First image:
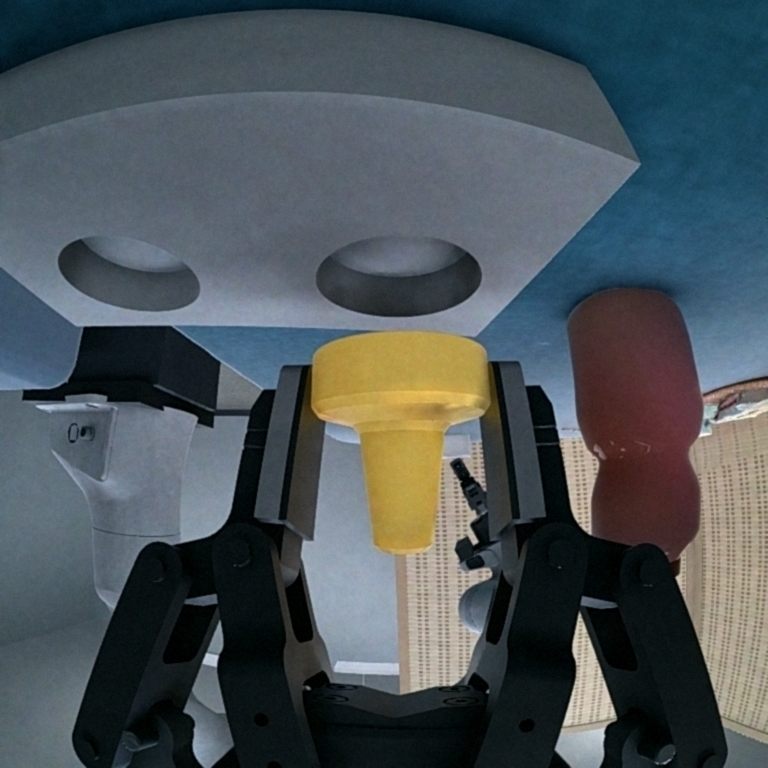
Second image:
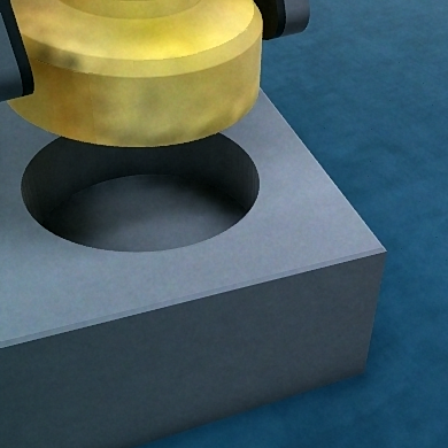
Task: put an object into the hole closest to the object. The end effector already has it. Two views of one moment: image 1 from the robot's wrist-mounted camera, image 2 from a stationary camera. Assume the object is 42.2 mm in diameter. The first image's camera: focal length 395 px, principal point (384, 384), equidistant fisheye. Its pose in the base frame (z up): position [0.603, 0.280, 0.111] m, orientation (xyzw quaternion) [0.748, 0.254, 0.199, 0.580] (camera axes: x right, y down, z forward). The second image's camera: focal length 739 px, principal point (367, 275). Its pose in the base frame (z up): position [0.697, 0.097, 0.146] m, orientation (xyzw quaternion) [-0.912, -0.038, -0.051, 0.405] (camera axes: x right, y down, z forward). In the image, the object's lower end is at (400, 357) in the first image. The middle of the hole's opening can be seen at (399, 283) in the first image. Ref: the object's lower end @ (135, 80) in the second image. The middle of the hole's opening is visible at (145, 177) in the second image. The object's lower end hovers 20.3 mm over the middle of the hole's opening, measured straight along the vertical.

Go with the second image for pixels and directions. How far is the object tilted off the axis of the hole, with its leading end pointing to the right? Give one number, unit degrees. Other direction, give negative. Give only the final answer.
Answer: -1
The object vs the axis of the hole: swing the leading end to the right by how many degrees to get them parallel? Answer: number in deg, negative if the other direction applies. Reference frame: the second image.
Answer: +1
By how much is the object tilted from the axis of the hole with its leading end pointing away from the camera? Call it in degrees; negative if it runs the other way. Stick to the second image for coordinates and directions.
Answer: +3
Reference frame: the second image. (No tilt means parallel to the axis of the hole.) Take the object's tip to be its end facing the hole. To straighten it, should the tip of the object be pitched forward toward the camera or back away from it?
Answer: The tip should be pitched forward toward the camera.
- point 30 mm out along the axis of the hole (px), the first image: (401, 397)
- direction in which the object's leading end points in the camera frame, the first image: [-0.01, -0.98, 0.19]
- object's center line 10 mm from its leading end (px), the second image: (132, 25)
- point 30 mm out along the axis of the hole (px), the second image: (130, 24)
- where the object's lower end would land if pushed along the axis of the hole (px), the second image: (144, 178)
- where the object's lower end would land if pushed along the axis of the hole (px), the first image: (398, 283)
